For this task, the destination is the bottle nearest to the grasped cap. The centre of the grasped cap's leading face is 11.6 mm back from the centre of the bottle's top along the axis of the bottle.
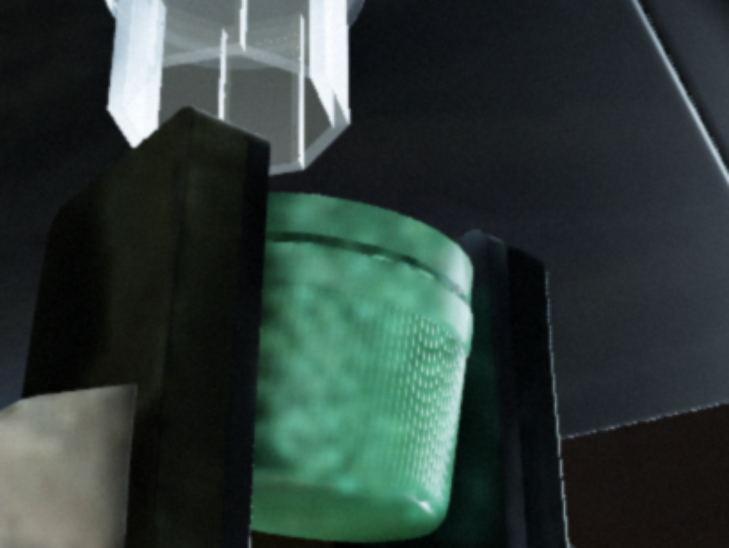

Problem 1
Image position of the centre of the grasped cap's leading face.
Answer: [324, 252]
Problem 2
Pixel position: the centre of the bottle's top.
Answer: [229, 117]
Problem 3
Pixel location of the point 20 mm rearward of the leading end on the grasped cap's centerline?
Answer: [285, 494]
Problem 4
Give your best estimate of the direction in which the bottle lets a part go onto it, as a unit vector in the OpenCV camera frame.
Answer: [-0.03, -0.78, 0.63]
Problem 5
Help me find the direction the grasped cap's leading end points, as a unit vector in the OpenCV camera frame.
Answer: [0.13, -0.86, 0.48]
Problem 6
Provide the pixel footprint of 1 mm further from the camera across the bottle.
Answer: 6.7
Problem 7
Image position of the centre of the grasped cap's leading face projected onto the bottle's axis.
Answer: [225, 232]
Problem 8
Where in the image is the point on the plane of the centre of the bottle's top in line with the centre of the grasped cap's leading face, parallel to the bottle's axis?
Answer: [323, 138]
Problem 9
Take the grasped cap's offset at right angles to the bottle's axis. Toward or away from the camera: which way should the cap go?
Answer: Toward the camera
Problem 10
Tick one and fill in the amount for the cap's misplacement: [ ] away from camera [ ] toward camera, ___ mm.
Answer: Away from camera, 3.0 mm
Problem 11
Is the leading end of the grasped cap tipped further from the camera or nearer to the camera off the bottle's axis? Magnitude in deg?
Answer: Nearer, 10°
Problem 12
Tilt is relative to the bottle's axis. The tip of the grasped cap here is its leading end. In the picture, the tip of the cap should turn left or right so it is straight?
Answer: left
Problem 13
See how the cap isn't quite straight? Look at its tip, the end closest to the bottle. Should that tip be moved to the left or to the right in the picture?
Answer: Left
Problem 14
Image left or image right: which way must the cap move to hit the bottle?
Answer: Image left
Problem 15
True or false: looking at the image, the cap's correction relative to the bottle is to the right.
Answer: False
